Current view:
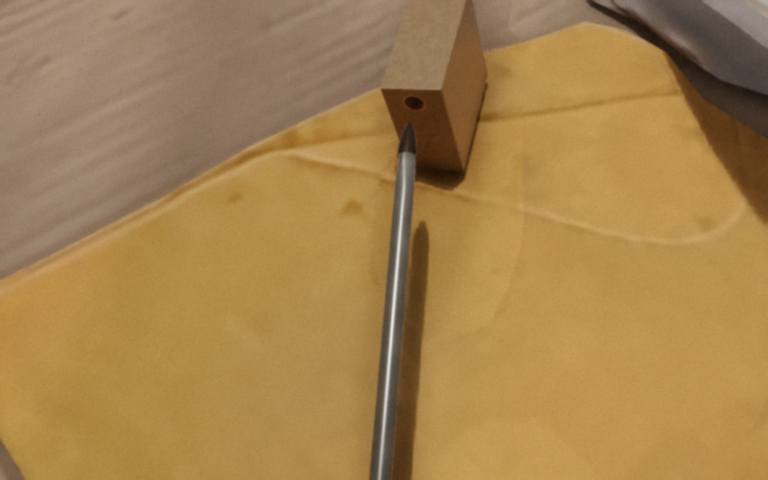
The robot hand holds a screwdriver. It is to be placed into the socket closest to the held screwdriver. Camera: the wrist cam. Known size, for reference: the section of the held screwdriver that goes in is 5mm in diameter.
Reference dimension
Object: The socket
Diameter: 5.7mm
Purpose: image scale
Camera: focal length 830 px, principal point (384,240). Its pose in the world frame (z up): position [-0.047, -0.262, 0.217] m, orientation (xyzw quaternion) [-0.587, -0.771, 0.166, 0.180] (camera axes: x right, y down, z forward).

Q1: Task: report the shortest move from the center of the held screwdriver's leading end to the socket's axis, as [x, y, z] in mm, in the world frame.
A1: [0.0, -0.9, -6.9]
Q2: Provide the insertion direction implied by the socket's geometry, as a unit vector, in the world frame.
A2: [-1.00, 0.00, 0.00]
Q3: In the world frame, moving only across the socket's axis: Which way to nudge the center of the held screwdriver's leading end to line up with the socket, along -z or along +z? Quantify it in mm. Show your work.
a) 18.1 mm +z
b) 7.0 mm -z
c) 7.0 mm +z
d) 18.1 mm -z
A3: Move right ≈ -0.4 mm, along [0.00, 1.00, -0.06]
Move to the far side ≈ 7.0 mm, along [0.00, -0.06, -1.00]
z: -0.4 × -0.06 + 7.0 × -1.0 = -7.0 mm
Answer: b
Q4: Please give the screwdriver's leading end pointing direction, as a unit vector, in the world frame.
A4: [-0.98, -0.17, 0.08]
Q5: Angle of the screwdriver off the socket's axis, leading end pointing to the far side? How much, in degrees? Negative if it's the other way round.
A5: -4
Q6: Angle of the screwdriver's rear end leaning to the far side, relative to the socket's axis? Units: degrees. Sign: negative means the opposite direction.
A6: 4
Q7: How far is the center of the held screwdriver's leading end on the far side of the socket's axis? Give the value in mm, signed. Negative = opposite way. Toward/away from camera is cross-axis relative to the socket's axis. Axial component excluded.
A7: -7.0
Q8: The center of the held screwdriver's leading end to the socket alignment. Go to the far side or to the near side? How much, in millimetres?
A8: far side, 7.0 mm
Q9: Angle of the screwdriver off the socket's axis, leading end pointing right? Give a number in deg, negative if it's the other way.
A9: -10
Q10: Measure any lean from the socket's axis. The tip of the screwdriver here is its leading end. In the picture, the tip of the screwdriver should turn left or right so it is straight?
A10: right
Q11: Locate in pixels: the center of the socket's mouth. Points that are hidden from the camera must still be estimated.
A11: (414,103)
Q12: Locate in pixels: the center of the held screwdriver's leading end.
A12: (409,123)
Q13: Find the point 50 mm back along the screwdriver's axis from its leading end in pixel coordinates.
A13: (395,302)
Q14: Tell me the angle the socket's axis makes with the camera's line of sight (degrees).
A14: 52°
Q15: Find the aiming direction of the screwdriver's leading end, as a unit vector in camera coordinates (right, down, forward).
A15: [0.08, -0.91, 0.40]
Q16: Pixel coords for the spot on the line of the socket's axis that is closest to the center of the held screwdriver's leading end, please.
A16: (403,137)
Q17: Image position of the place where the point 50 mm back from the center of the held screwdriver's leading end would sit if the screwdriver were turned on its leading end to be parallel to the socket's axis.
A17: (360,289)
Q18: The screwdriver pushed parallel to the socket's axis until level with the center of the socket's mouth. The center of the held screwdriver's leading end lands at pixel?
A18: (420,88)
